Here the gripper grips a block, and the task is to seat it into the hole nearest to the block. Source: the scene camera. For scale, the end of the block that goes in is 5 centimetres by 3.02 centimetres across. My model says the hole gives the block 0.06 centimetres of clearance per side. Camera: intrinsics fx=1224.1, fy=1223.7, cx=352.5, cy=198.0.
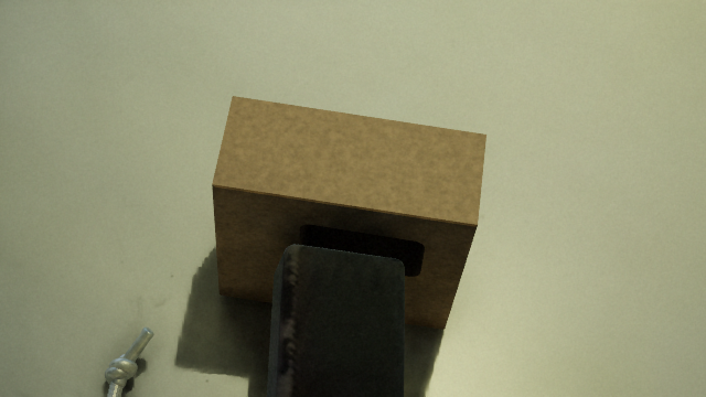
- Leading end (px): (338, 261)
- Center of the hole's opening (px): (361, 251)
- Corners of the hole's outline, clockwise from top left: (300, 222), (427, 242), (419, 278), (298, 259)
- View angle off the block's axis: 67 deg
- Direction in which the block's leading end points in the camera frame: [0.02, -0.90, 0.44]
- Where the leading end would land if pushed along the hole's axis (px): (341, 245)
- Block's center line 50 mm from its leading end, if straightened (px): (320, 377)
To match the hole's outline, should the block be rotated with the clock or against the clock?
against
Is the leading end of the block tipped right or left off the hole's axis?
Left
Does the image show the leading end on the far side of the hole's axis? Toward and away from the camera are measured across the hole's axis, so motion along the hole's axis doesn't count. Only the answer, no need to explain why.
No
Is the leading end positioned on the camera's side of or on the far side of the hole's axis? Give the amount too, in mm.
Camera's side, 2.5 mm
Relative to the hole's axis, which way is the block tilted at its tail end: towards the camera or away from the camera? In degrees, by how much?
Away, 4 deg
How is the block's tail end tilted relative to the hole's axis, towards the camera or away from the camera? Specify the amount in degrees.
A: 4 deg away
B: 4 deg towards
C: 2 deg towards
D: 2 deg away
A
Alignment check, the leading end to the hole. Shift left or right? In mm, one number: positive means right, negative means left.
8.3
